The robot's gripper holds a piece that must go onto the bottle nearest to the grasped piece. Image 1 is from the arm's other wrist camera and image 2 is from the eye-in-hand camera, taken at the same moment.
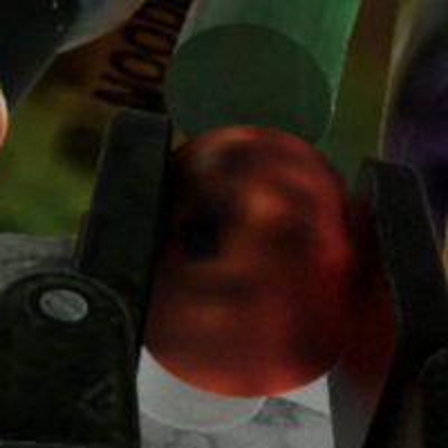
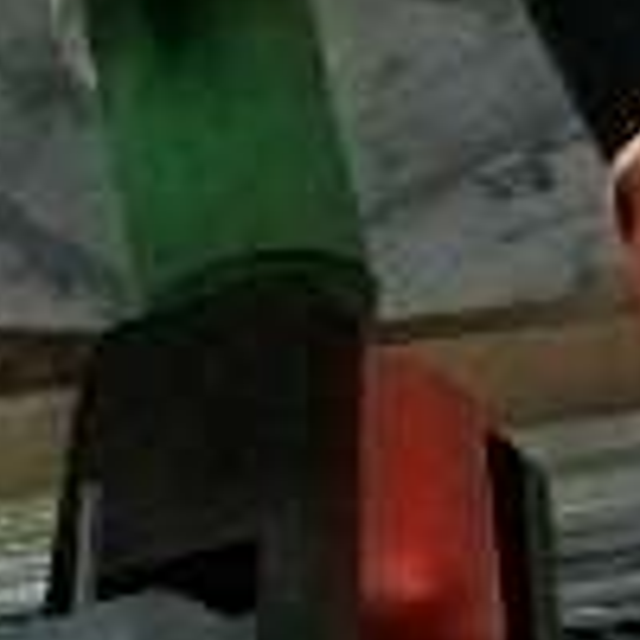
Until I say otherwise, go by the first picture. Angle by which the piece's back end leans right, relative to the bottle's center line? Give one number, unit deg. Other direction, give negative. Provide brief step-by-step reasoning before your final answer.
Leading end at (247,216)
10 mm back along its center line: (246,267)
If it were straight, that would be at (233,272)
The difference has a component of 11.6 px right
At about 9.07 px/mm, that's 11.6 / 9.07 = 1.3 mm
Its back end leans asin(1.3 / 10) = 7° that way, so its leading end points left
Final answer: 7
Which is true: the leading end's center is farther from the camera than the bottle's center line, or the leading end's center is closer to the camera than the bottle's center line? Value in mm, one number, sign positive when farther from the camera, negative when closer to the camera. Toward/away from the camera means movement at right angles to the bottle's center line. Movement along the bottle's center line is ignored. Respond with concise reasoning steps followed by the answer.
The first picture: leading end at (247,216), bottle at (248,98)
The second picture: leading end at (323,434), bottle at (260,318)
Let g be the gap along the axis, d the offset away from the first picture's camera, and s the offset to the right in the first picture
s ≈ 3.7 mm
In the first picture it looks 13.1 mm out along the axis: 0.58 g + 0.82 d - 0.02 s = 13.1
In the second picture it looks 9.7 mm out along the axis: 0.85 g - 0.25 d - 0.46 s = 9.7
Solving: g = 15.0 mm, d = 5.4 mm
Final answer: 5.4
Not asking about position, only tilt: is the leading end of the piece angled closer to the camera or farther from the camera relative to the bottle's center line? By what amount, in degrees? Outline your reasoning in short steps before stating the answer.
If it were straight, the piece would be seen about 40° from end-on
It's seen about 34° from end-on
Its back end leans 40 - 34 = 6° closer to the camera, so its leading end points farther from the camera
Final answer: farther, 6°
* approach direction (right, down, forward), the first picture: [0.15, -0.60, 0.78]
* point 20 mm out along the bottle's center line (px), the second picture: (304,533)
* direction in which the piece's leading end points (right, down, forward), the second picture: [0.00, -0.74, 0.68]
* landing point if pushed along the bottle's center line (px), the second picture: (288,274)
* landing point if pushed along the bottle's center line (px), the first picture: (267,141)
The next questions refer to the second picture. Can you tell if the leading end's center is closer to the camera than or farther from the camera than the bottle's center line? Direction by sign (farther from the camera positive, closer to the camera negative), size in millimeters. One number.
-5.9
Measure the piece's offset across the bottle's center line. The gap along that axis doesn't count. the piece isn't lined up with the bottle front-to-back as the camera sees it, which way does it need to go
back, away from the camera
